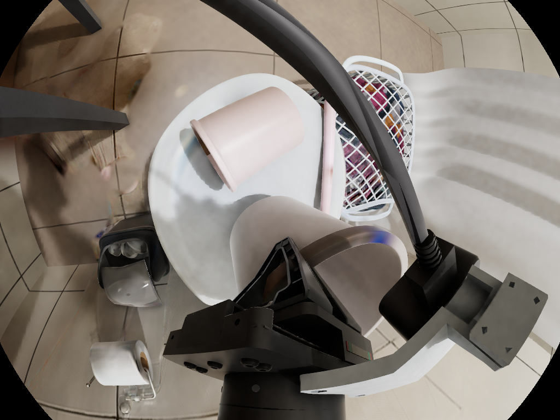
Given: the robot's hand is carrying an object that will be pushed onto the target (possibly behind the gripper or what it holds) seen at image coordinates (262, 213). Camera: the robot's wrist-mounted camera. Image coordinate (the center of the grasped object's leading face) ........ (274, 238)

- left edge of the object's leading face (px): (229, 246)
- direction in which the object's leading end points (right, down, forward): [-0.37, -0.35, 0.86]
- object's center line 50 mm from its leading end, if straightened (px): (287, 255)
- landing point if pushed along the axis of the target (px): (262, 224)
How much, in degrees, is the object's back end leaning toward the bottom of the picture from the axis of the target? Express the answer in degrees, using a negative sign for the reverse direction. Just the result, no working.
1
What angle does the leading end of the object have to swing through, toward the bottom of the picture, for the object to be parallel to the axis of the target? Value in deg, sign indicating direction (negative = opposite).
1
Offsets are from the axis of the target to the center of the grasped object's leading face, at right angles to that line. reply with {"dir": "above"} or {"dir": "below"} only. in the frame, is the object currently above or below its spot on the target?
{"dir": "below"}
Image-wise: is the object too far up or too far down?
Too far down
